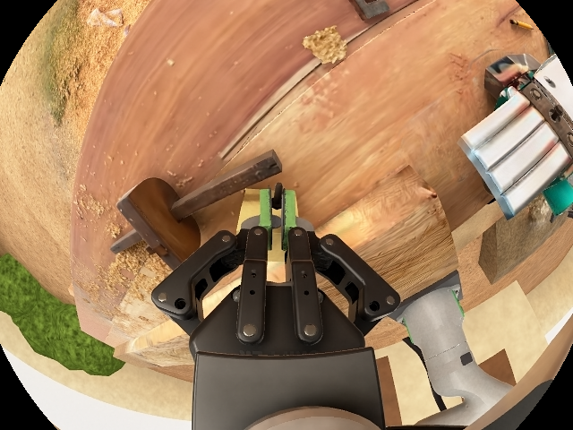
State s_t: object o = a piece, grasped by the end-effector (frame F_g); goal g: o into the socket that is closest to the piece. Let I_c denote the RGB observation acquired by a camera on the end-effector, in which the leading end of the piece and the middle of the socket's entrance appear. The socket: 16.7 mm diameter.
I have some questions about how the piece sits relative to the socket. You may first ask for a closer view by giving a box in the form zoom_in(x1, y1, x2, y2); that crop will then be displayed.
zoom_in(250, 160, 350, 260)
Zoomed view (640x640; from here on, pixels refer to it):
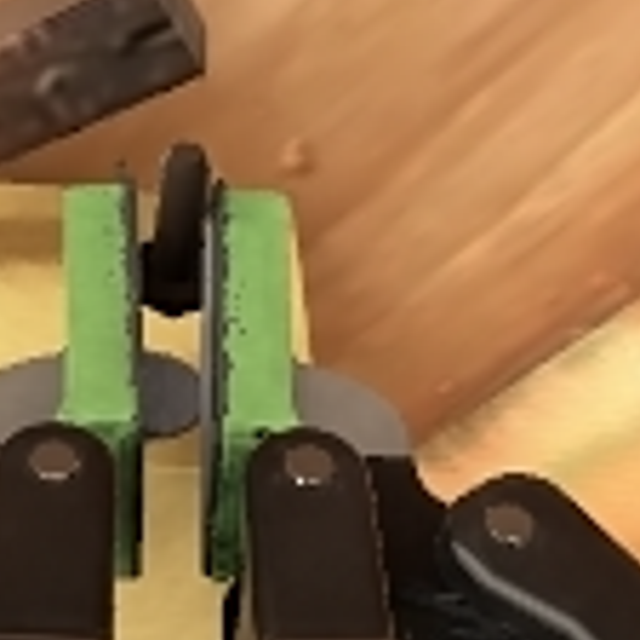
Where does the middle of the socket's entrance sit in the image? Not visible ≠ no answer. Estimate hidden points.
[140, 393]
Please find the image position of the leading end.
[171, 294]
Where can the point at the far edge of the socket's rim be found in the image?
[144, 353]
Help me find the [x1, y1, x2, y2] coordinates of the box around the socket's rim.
[78, 353, 202, 436]
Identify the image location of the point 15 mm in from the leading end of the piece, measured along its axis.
[182, 202]
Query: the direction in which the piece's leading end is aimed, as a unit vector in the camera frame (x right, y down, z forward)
[-0.11, 0.66, 0.75]
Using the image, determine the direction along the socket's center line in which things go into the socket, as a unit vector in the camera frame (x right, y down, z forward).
[-0.11, 0.77, 0.62]
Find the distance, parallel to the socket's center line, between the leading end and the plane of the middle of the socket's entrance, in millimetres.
19.7 mm
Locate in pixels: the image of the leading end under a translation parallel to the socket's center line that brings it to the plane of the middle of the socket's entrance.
[158, 417]
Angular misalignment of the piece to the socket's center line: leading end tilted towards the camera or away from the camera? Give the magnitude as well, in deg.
10 degrees away
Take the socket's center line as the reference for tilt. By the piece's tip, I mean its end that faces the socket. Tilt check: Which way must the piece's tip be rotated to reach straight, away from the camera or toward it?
The tip must be rotated 10° toward the camera.
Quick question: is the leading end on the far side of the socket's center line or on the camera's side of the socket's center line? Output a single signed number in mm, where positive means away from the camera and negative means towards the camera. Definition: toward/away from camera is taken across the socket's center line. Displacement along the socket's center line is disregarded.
-4.3
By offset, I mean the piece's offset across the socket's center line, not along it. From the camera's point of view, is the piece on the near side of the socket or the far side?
The near side.
